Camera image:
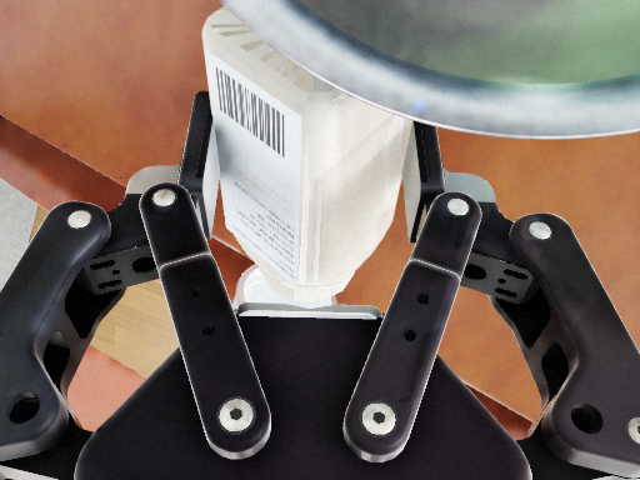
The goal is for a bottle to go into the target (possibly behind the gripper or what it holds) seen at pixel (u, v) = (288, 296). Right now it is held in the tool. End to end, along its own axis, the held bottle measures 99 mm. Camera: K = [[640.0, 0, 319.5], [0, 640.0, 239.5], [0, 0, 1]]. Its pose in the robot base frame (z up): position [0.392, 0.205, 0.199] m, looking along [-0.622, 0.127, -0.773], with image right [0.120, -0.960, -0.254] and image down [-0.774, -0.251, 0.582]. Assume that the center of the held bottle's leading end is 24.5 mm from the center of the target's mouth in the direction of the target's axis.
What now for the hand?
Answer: Tilt the bottle's rear end 11° right and 15° away from the camera, pivoting on its leading end. Shift the bottle 1.4 mm left and 3.9 mm away from the camera. Then slide it straight in.
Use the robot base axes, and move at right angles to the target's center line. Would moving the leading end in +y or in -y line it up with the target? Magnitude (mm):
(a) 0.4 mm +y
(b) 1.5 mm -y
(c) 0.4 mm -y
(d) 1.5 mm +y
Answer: d
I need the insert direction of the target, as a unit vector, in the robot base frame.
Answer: [-0.98, 0.18, 0.00]
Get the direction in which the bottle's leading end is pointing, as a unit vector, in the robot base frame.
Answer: [-0.96, -0.01, -0.26]
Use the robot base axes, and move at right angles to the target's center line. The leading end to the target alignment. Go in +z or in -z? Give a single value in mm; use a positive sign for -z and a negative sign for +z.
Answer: +3.9
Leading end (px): [307, 260]
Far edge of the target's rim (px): [300, 268]
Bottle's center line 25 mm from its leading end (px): [309, 217]
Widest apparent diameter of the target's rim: 92 px
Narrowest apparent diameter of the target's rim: 65 px
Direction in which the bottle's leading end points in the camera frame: [-0.04, 0.60, 0.80]
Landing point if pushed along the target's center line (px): [289, 305]
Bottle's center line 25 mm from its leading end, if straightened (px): [328, 209]
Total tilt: 19°
